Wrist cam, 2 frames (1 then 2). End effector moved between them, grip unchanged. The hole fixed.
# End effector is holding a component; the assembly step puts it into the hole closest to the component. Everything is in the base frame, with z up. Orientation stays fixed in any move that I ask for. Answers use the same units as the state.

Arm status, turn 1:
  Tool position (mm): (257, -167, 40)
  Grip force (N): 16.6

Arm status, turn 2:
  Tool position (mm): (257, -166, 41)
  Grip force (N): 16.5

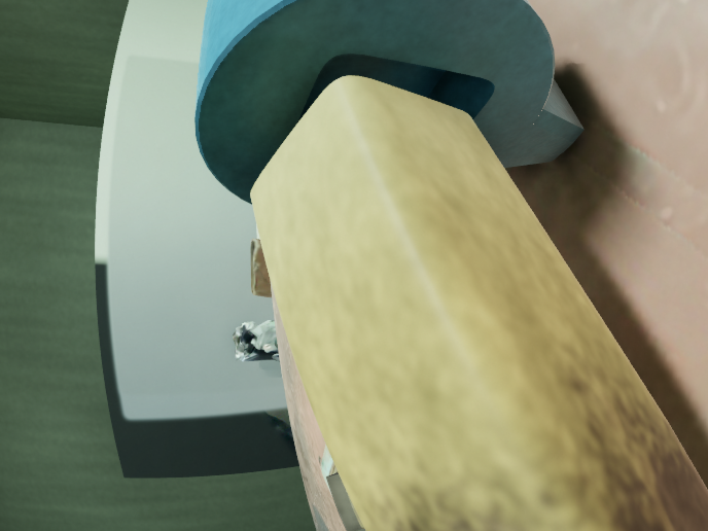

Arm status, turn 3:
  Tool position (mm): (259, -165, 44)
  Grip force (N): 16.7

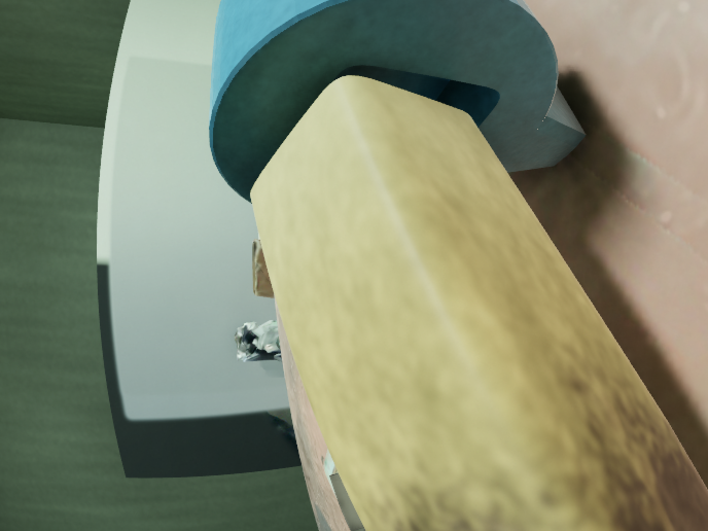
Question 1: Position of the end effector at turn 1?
(257, -167, 40)
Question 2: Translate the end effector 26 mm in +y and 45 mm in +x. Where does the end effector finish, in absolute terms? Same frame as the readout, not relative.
(304, -139, 44)
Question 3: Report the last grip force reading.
16.7 N
